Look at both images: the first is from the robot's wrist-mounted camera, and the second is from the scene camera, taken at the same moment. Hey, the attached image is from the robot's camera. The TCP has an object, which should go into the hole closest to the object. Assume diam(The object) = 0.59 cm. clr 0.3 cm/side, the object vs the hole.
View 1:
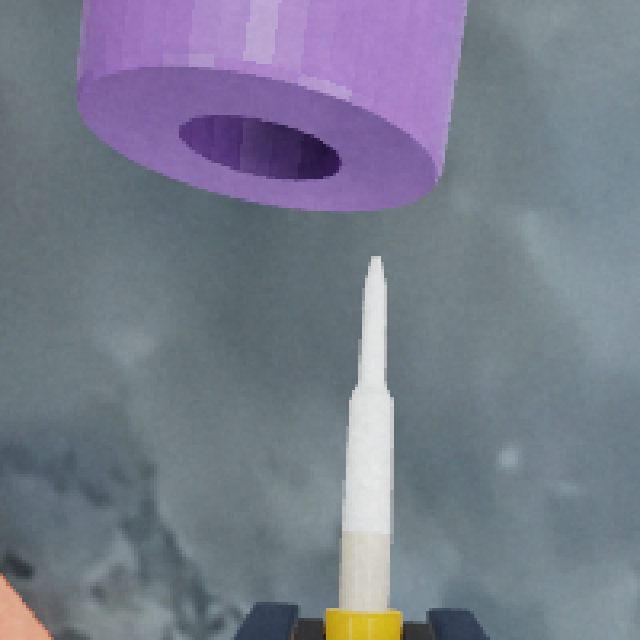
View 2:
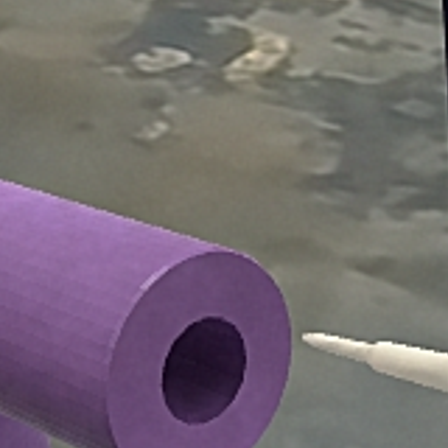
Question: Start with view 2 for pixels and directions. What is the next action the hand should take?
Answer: Tilt the object's back end 4 deg down in the image and 5 deg towards the camera, pivoting on its leading end. Shift the object 7.0 mm down in the image and 6.2 mm towards the camera. Then push it straight in.
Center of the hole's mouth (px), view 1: [261, 150]
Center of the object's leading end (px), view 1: [376, 257]
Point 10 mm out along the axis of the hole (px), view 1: [243, 293]
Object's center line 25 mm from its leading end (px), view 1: [364, 597]
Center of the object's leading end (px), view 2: [303, 337]
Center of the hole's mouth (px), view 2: [205, 371]
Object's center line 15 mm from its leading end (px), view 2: [419, 365]
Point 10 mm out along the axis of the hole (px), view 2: [270, 396]
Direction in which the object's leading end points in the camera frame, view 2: [-0.84, -0.23, 0.50]
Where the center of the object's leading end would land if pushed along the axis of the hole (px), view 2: [264, 324]
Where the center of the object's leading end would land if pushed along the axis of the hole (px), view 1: [388, 170]
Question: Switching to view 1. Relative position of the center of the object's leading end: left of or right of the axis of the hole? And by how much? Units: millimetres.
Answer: Right, 9.3 mm
